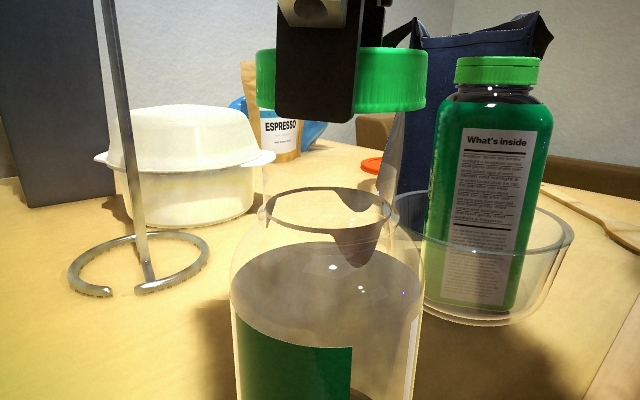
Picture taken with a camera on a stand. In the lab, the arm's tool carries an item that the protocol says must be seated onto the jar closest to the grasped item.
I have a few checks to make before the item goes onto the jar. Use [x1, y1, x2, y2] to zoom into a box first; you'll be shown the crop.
[190, 10, 510, 330]
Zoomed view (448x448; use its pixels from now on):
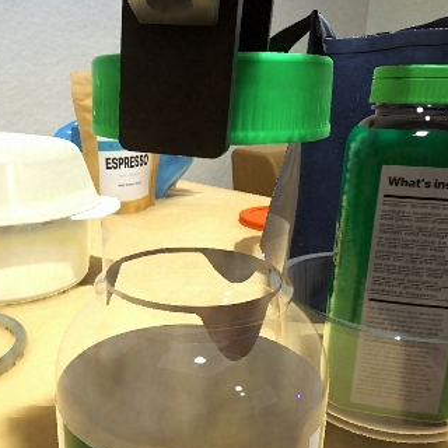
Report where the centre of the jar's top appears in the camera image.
[193, 279]
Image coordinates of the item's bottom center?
[209, 132]
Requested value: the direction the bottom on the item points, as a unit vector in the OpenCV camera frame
[-0.01, 0.94, 0.34]
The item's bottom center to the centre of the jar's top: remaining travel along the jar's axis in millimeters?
40 mm
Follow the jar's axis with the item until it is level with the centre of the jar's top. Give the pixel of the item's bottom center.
[204, 279]
